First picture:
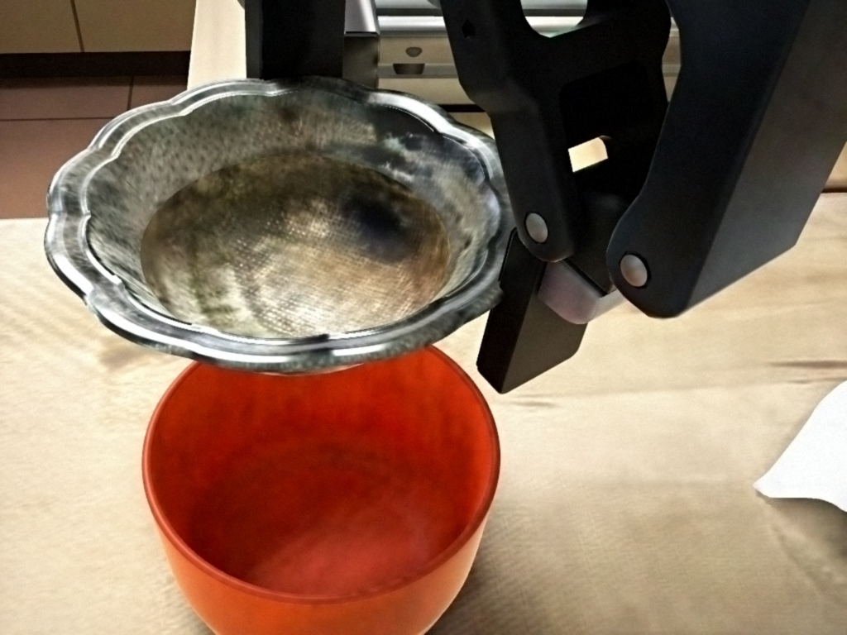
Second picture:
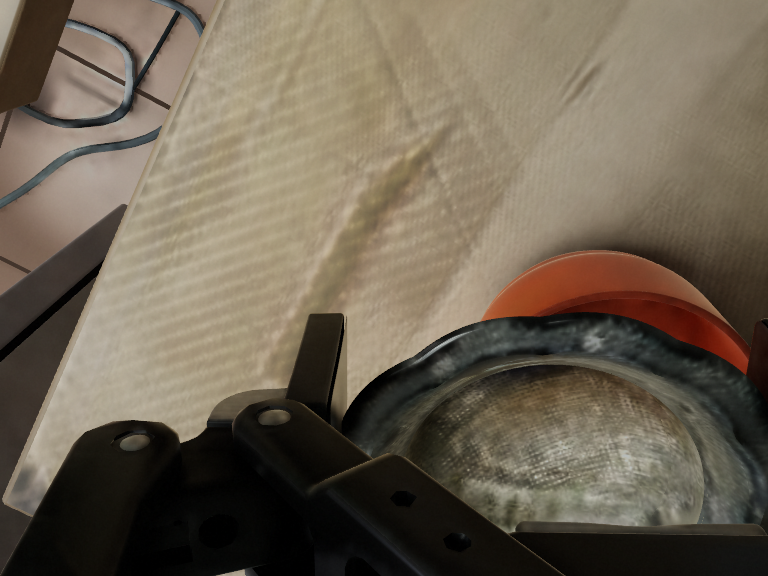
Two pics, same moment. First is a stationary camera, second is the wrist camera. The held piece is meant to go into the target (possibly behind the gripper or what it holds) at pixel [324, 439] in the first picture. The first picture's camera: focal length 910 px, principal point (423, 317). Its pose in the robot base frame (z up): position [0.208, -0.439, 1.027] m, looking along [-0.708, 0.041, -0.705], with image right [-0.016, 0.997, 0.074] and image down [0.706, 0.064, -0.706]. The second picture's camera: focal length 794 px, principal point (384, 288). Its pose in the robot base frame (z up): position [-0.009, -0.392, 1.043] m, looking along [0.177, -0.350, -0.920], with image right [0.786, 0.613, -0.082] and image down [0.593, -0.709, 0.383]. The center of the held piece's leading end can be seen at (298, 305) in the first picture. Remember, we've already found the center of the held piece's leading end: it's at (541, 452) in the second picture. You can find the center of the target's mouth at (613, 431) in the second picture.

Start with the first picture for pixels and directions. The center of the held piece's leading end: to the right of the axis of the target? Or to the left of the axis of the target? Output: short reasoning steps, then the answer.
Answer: Leading end at (298, 305), target at (324, 439)
Gap along the axis ≈ 19.7 mm
Pushed straight in, it lands at (300, 367)
Its miss has a component of 23.0 px to the left
Scale that way ≈ 4.62 px/mm
Offset = 23.0 / 4.62 = 5.0 mm
=> left
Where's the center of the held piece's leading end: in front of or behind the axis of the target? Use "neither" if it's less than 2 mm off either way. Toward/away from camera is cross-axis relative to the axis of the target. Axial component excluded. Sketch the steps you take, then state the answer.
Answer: The first picture: leading end at (298, 305), target at (324, 439)
The second picture: leading end at (541, 452), target at (613, 431)
Let g be the gap along the axis, d the offset away from the first picture's camera, and s the offset to the right in the first picture
s ≈ -5.0 mm
In the first picture it looks 28.1 mm out along the axis: 0.61 g + 0.8 d + 0.02 s = 28.1
In the second picture it looks 0.1 mm out along the axis: 0.56 g - 0.66 d - 0.5 s = 0.1
Solving: g = 19.6 mm, d = 20.3 mm
=> behind
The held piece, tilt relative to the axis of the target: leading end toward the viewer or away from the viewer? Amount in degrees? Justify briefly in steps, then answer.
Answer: If it were straight, the held piece would be seen about 46° from end-on
It's seen about 47° from end-on
Its back end leans 47 - 46 = 1° away from the viewer, so its leading end points toward the viewer
=> 1° toward
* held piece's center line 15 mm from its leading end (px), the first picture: (296, 250)
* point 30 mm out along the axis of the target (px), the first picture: (324, 341)
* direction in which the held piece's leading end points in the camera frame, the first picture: [-0.07, 0.72, 0.69]
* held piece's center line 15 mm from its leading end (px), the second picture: (547, 493)
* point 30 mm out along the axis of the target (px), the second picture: (639, 510)
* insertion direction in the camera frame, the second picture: [0.08, -0.38, 0.92]
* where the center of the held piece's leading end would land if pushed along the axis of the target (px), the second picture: (532, 406)
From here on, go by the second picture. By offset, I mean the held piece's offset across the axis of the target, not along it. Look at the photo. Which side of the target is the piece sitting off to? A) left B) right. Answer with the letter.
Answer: A
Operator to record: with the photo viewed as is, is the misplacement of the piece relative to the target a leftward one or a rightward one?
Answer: Leftward
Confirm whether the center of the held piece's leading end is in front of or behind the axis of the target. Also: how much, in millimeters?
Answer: 12.0 mm in front
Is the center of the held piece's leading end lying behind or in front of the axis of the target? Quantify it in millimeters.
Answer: 12.0 mm in front
